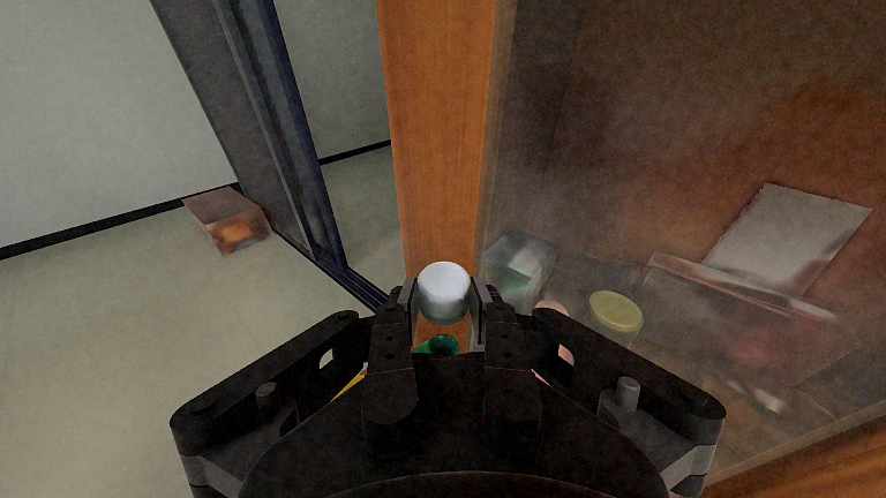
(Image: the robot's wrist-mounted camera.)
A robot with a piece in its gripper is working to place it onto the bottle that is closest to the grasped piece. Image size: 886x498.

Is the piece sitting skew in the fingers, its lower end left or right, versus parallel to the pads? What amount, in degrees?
0°

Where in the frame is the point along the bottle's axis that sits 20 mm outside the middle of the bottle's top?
[443, 329]

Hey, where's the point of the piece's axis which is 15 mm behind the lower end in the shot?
[443, 288]

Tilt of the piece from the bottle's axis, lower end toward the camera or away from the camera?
away

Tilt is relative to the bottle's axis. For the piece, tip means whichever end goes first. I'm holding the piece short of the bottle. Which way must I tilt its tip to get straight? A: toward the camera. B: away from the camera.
A

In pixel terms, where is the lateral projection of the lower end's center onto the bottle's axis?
[443, 313]

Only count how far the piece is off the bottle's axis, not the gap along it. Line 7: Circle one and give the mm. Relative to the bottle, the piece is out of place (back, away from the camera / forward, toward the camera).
Back, away from the camera, 8.1 mm

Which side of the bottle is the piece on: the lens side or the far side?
the far side

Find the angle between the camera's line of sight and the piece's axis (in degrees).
35

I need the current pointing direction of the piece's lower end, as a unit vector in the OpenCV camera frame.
[0.00, 0.72, 0.69]

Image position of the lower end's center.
[443, 303]

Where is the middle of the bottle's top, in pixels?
[442, 347]
